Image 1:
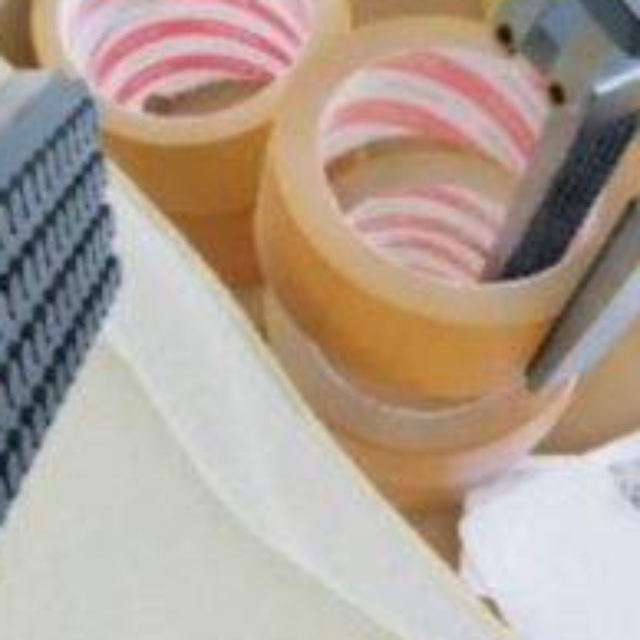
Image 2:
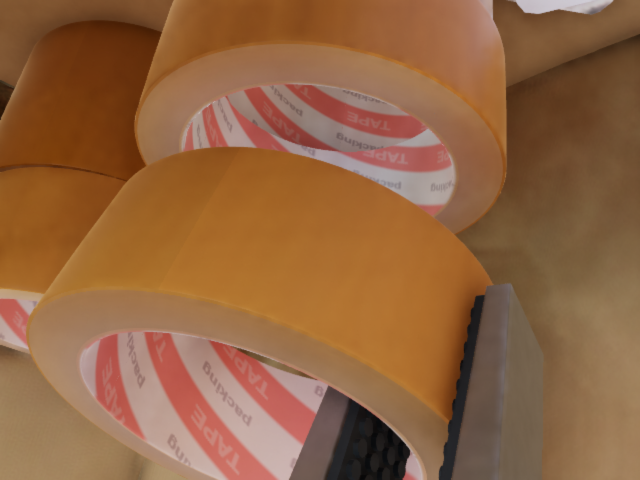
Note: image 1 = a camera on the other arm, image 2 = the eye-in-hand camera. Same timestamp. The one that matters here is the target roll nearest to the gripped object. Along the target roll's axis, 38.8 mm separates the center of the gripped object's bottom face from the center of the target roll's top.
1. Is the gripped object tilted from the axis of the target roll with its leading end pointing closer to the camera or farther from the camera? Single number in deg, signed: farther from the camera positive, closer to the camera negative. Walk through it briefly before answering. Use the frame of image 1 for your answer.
Leading end at (431, 241)
30 mm back along its center line: (457, 175)
If it were straight, that would be at (431, 191)
The difference has a component of 18.3 px farther from the camera
At about 3.45 px/mm, that's 18.3 / 3.45 = 5.3 mm
Its back end leans asin(5.3 / 30) = 10° that way, so its leading end points closer to the camera
Final answer: -10

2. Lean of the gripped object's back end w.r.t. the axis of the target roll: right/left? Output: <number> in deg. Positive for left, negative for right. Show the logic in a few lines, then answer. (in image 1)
Leading end at (431, 241)
30 mm back along its center line: (457, 175)
If it were straight, that would be at (431, 191)
The difference has a component of 25.9 px right
At about 3.84 px/mm, that's 25.9 / 3.84 = 6.7 mm
Its back end leans asin(6.7 / 30) = 13° that way, so its leading end points left
Final answer: -13

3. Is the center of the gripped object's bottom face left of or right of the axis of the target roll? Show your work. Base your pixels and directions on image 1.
Leading end at (431, 241), target roll at (426, 297)
Gap along the axis ≈ 38.8 mm
Pushed straight on, it lands at (431, 296)
Its miss has a component of 4.8 px right
Scale that way ≈ 3.26 px/mm
Offset = 4.8 / 3.26 = 1.5 mm
Final answer: right
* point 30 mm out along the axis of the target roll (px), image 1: (426, 255)
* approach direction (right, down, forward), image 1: [0.07, 0.28, 0.96]
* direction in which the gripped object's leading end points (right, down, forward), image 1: [-0.16, 0.43, 0.89]
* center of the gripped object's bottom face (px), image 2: (297, 303)
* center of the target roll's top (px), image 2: (317, 176)
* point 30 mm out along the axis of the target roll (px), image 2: (302, 273)
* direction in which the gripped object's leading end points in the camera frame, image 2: [0.29, -0.73, 0.62]
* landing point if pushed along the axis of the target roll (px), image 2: (317, 173)

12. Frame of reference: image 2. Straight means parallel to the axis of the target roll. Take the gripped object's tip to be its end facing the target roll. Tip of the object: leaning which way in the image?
Right

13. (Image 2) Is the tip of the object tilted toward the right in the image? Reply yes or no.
yes
